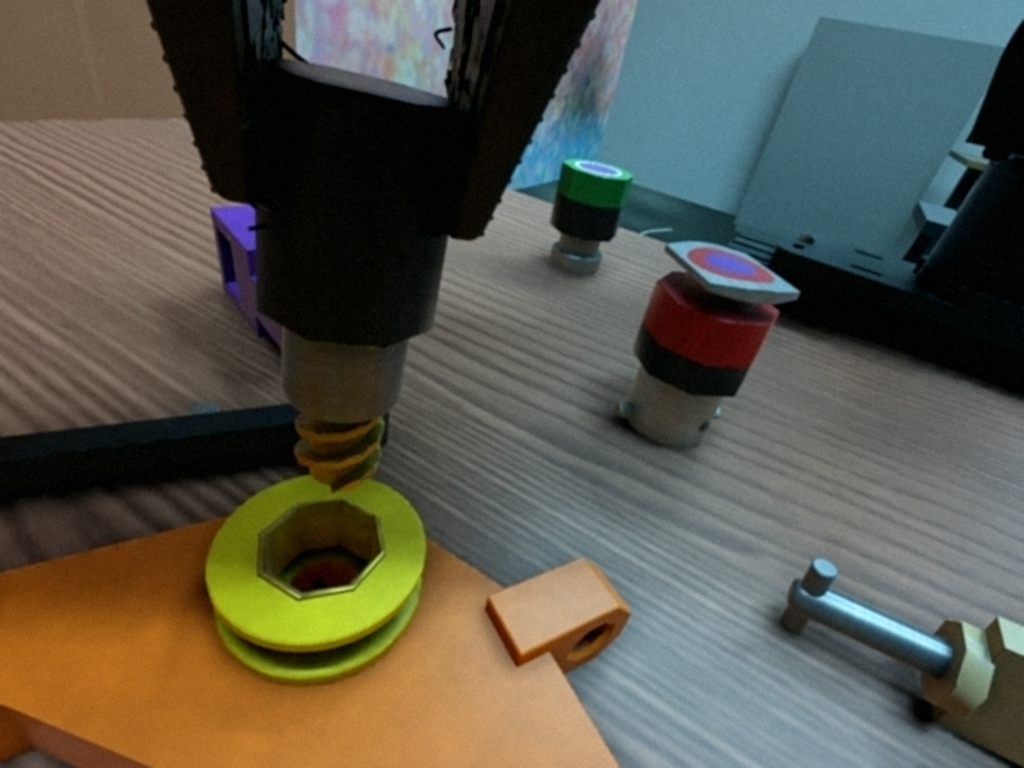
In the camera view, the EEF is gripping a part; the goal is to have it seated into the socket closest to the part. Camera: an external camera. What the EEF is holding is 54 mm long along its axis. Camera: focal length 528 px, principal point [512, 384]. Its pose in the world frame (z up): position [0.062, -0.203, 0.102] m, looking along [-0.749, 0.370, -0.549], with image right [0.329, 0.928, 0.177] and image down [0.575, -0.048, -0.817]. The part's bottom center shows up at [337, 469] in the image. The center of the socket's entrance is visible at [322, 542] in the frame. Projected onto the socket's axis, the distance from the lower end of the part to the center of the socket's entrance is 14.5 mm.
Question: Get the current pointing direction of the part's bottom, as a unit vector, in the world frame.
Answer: [0.03, -0.06, -1.00]
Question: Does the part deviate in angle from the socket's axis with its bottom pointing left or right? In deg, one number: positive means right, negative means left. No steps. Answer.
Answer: -3
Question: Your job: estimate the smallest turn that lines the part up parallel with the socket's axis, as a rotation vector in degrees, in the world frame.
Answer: [4, 2, 0]
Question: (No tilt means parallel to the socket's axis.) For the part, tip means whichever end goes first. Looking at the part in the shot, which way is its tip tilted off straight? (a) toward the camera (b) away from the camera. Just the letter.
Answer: a
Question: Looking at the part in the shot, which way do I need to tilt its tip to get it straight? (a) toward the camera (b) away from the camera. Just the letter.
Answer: b
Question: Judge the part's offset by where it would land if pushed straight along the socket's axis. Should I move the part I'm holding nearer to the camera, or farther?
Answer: I should move it nearer.
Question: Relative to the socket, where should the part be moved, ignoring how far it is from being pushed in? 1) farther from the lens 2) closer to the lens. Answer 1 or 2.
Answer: 2
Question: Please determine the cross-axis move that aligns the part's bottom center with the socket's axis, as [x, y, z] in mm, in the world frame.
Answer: [1.9, -2.5, 0.0]
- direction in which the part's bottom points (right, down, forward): [-0.23, 0.83, 0.50]
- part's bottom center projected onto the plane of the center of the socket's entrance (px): [337, 531]
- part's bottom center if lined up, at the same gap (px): [320, 480]
